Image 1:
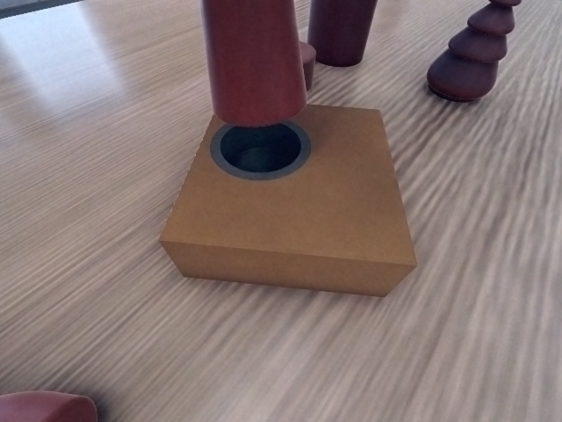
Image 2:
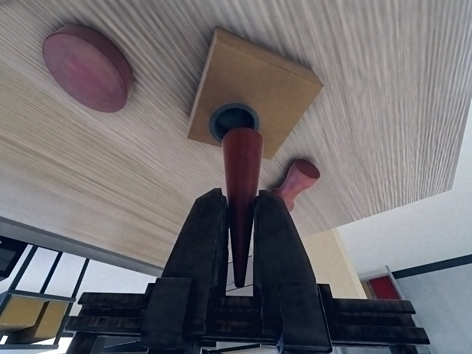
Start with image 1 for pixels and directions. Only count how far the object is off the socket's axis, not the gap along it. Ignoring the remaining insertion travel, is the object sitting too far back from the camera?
No.

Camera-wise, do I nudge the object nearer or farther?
farther

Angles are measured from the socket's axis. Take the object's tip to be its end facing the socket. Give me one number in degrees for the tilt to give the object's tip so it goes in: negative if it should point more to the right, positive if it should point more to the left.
+5.0°

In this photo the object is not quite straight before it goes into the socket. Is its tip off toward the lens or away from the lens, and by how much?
Toward the lens, 5.0°
